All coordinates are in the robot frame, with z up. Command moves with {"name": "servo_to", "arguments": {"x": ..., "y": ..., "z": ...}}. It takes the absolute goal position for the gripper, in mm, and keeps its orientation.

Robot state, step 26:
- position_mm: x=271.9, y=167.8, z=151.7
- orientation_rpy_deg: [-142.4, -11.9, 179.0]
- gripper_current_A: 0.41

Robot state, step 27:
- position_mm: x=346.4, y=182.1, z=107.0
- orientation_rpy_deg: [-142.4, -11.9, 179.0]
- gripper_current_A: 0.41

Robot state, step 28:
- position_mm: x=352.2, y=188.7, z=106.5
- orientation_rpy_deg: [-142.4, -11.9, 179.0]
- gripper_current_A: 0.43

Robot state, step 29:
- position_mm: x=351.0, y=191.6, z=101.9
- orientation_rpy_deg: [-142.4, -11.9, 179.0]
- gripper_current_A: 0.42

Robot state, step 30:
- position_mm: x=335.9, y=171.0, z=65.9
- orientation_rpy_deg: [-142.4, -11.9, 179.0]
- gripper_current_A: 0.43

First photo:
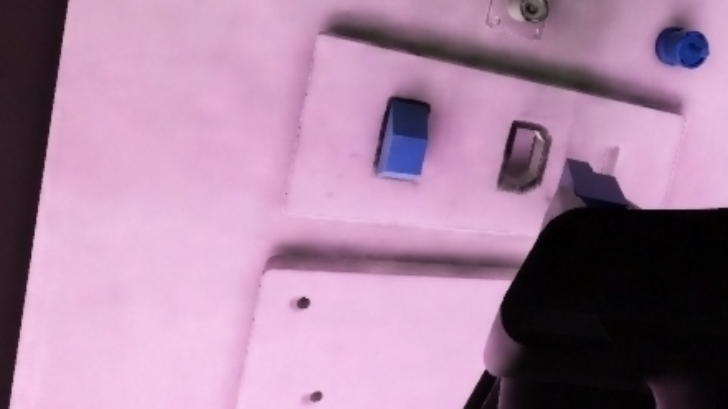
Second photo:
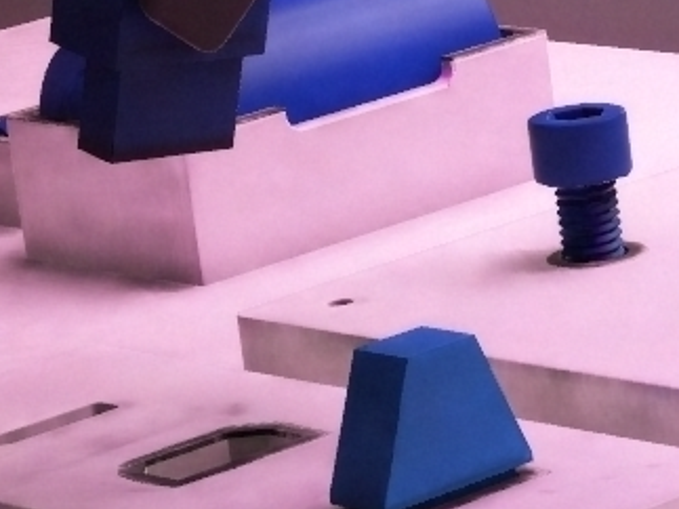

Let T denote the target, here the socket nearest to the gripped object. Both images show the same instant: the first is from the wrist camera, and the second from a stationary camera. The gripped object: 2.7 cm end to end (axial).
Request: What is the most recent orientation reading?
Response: [-142.4, -11.9, 179.0]
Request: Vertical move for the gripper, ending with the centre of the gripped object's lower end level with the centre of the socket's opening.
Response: {"name": "servo_to", "arguments": {"x": 335.9, "y": 171.0, "z": 30.5}}
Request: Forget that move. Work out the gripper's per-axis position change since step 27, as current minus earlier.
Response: x=-10.5, y=-11.1, z=-41.1
